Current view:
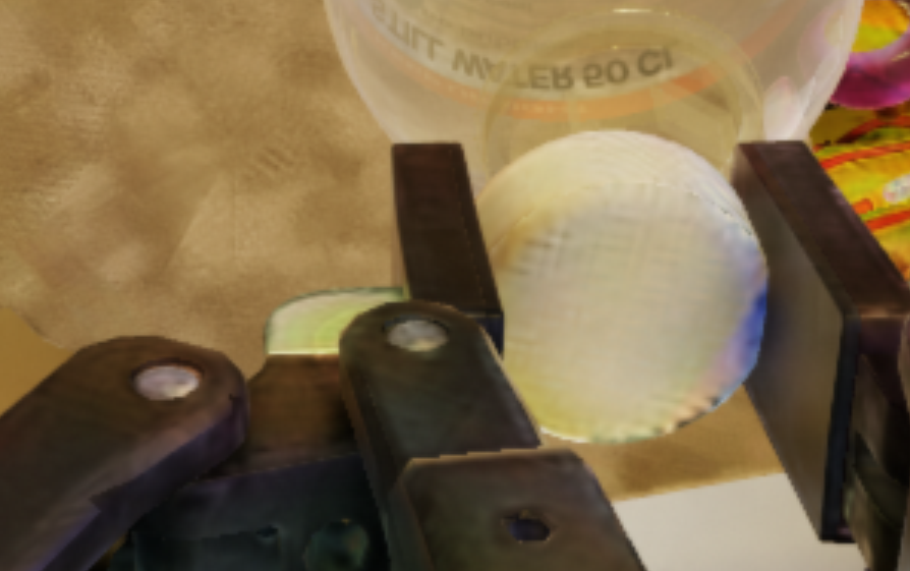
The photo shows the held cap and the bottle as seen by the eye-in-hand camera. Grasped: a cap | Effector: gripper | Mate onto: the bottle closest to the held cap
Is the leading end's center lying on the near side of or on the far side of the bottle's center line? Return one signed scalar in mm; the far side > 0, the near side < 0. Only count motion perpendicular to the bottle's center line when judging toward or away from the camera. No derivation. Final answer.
+0.2
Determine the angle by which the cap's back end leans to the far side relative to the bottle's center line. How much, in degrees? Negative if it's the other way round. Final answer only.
-12
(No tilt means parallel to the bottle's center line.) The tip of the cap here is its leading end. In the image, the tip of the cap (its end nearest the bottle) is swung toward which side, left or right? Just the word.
left
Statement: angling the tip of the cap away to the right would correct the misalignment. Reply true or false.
true
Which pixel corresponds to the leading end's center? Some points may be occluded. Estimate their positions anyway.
[600, 263]
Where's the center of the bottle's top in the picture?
[633, 212]
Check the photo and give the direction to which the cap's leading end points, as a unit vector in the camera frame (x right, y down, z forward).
[0.00, -0.41, 0.91]
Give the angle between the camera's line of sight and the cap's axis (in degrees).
32
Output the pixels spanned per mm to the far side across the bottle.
7.4
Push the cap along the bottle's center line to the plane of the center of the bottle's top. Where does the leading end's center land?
[594, 219]
